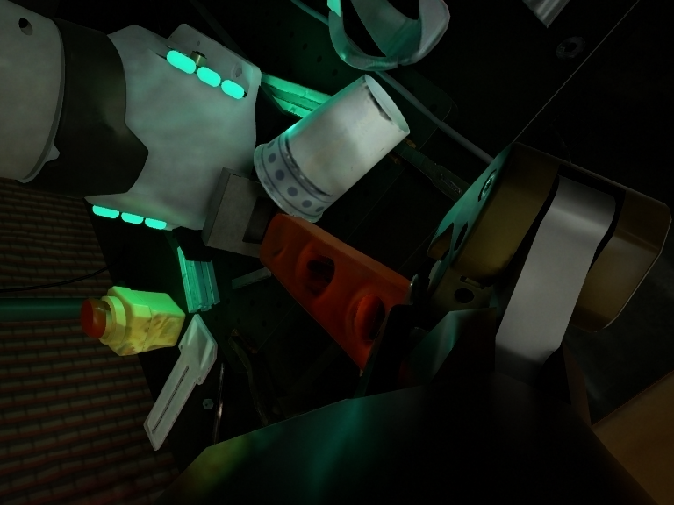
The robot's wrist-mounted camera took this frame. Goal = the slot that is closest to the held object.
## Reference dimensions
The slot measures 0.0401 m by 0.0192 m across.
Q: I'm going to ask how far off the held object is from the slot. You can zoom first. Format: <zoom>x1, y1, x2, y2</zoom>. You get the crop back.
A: <zoom>200, 140, 400, 340</zoom>
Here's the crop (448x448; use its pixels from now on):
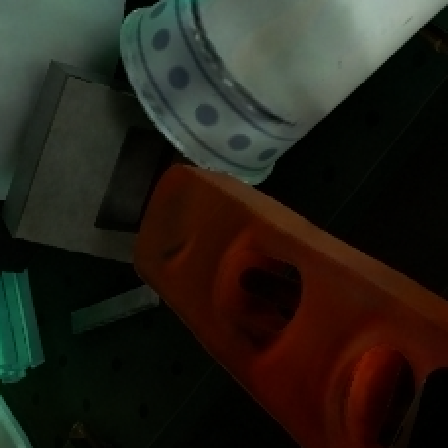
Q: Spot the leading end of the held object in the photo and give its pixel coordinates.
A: x=170, y=214
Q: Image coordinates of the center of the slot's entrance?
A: x=137, y=181
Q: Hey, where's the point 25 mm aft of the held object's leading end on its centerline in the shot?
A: x=202, y=239
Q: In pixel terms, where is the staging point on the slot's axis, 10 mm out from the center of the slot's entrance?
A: x=145, y=189
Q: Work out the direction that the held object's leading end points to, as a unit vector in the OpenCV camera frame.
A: [-0.49, -0.33, 0.80]
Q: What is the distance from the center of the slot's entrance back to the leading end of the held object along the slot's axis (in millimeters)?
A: 38
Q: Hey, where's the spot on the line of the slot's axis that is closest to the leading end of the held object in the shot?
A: x=170, y=214
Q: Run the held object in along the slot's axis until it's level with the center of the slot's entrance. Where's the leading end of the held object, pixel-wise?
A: x=137, y=181
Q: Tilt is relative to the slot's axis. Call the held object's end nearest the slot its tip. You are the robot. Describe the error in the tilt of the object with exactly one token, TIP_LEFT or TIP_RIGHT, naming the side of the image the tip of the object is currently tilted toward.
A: TIP_LEFT
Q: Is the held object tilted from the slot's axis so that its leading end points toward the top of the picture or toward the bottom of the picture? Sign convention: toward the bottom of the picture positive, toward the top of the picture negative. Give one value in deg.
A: 0
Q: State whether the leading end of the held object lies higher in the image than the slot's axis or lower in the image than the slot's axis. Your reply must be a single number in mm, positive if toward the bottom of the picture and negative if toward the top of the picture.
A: 0
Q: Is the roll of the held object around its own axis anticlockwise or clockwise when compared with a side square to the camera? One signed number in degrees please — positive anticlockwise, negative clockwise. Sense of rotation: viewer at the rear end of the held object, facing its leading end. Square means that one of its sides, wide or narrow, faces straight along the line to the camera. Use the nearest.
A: +20
